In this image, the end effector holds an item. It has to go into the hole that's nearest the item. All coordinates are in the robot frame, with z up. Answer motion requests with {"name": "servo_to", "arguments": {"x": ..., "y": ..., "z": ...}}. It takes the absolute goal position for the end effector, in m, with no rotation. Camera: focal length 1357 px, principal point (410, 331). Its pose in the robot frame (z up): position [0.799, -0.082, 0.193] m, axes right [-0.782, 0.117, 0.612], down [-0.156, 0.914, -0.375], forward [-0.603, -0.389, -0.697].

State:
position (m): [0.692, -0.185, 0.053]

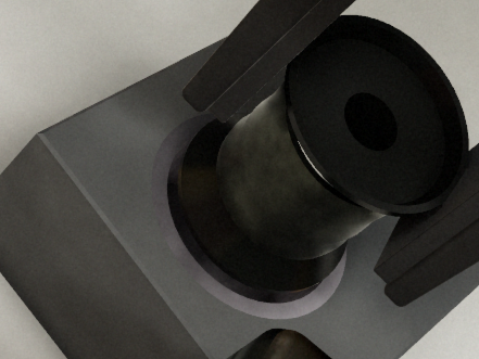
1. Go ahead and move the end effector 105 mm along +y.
{"name": "servo_to", "arguments": {"x": 0.692, "y": -0.080, "z": 0.053}}
